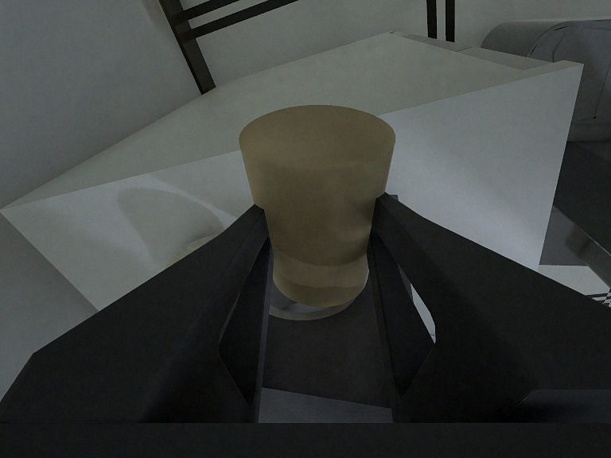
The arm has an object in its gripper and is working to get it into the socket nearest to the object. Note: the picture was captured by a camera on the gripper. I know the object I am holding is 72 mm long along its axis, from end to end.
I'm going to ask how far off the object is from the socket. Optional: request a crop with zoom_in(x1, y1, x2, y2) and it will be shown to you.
zoom_in(130, 40, 440, 350)
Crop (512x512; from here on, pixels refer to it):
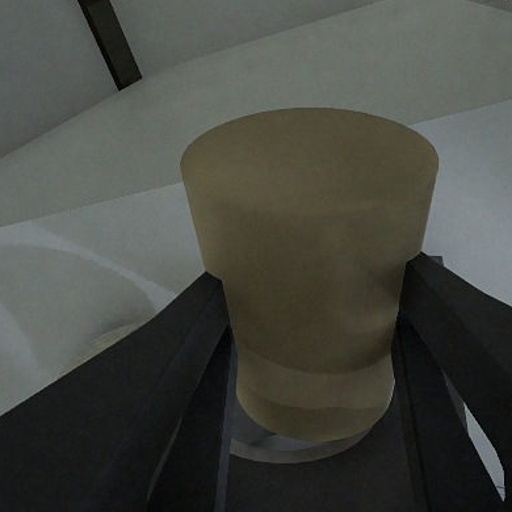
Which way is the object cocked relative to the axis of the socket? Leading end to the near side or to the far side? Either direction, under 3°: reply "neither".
far side
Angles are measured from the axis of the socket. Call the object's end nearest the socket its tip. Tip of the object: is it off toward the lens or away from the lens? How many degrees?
Away from the lens, 13°
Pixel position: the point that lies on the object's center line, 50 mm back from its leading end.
(311, 249)
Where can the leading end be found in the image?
(313, 386)
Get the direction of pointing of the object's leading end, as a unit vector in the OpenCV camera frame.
[0.04, 0.67, 0.75]
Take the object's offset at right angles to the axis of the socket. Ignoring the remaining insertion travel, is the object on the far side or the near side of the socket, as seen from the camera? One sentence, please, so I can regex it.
It is on the near side.
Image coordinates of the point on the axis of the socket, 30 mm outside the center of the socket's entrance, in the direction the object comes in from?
(277, 320)
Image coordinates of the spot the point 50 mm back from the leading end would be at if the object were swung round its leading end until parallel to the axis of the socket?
(307, 219)
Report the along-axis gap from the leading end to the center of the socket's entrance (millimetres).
9.9 mm
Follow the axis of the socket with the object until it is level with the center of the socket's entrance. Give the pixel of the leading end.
(314, 411)
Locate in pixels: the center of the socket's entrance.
(284, 401)
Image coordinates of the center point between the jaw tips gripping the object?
(311, 272)
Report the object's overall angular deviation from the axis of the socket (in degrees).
13°
